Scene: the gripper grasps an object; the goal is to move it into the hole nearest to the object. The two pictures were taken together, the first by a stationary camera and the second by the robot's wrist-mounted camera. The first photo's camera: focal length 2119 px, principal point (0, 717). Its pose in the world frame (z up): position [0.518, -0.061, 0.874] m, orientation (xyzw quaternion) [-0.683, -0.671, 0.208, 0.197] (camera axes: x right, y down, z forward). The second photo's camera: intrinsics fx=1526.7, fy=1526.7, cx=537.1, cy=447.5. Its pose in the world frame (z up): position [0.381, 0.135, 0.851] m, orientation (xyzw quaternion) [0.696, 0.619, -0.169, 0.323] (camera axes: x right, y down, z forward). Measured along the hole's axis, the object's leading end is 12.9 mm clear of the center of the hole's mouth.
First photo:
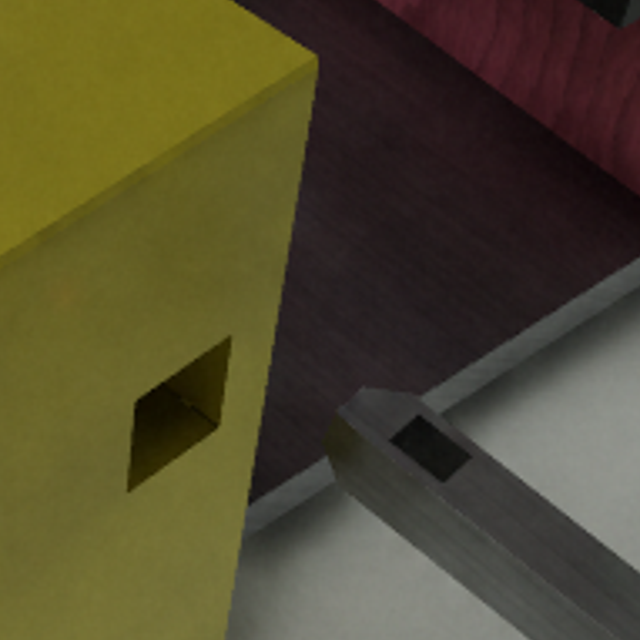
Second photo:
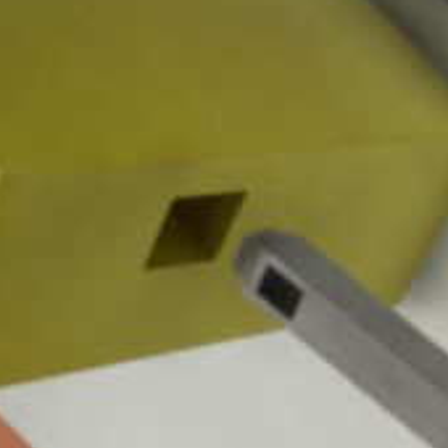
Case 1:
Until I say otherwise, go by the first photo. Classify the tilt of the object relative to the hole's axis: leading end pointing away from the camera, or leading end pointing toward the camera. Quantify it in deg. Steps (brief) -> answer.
If it were straight, the object would be seen about 68° from end-on
It's seen about 77° from end-on
Its rear end leans 77 - 68 = 9° away from the camera, so its leading end points toward the camera
=> Toward, 9°

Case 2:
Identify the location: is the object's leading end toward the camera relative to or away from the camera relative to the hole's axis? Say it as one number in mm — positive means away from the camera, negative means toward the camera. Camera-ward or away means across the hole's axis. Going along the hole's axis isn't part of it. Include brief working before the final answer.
The first photo: leading end at (343, 414), hole at (178, 414)
The second photo: leading end at (249, 246), hole at (195, 230)
Let g be the gap along the axis, d the offset away from the first photo's camera, and s the offset downward in the first photo
s ≈ -9.5 mm
In the first photo it looks 12.6 mm out along the axis: 0.9 g + 0.44 d + 0.01 s = 12.6
In the second photo it looks 4.2 mm across the axis (right is positive): 0.98 d - 0.19 s = 4.2
Solving: g = 12.9 mm, d = 2.4 mm
=> 2.4

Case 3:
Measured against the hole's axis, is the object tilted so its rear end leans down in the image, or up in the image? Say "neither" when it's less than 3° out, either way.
neither
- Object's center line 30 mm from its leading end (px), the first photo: (589, 610)
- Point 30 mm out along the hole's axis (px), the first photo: (408, 591)
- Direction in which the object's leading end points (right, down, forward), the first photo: [-0.72, -0.64, 0.25]
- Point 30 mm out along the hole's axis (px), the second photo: (318, 375)
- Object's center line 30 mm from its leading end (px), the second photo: (412, 378)
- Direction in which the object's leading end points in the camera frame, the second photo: [-0.76, -0.61, 0.24]
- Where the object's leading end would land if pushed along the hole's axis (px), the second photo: (195, 184)
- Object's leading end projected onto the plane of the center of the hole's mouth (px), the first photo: (245, 342)

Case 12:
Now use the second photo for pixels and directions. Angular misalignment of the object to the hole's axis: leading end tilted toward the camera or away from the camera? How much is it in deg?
Toward, 4°

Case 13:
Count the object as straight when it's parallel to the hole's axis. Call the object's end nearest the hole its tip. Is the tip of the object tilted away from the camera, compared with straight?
No
